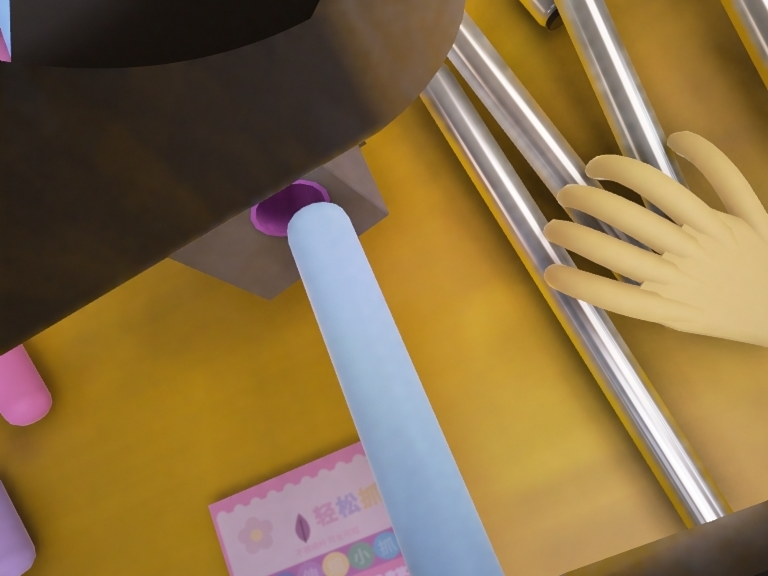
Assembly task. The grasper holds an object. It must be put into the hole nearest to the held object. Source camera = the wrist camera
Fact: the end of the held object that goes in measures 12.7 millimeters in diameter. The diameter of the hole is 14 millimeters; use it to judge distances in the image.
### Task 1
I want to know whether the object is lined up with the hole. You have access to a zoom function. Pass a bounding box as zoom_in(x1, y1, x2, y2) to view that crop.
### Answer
zoom_in(120, 120, 480, 480)
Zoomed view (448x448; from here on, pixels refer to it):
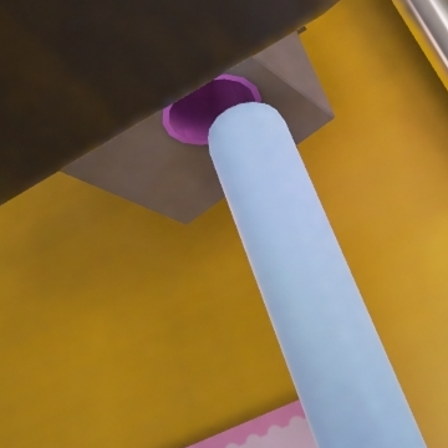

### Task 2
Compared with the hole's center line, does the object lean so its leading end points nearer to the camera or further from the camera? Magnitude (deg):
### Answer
3.5° nearer

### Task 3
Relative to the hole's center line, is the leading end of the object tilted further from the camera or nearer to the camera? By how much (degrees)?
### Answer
3.5° nearer

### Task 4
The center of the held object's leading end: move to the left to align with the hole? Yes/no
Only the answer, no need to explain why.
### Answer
Yes

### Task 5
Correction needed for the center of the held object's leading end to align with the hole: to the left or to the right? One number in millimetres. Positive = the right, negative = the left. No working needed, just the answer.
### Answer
-3.8

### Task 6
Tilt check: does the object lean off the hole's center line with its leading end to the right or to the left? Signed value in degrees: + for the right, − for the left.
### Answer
-1.3

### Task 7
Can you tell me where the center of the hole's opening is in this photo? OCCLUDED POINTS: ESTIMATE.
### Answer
(212, 111)

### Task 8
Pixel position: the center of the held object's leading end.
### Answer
(242, 124)

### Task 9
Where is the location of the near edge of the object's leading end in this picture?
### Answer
(235, 101)

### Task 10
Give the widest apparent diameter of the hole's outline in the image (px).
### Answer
88

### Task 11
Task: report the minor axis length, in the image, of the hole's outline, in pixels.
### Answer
58

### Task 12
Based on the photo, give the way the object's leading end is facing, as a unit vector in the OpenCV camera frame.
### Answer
[-0.36, -0.81, 0.46]

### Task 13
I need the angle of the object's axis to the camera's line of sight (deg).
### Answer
54.7

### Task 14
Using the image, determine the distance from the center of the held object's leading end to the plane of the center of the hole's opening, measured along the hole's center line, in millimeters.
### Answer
4.3

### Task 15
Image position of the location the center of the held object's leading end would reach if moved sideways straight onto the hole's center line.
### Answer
(219, 131)

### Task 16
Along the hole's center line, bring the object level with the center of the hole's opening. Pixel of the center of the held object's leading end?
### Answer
(235, 104)
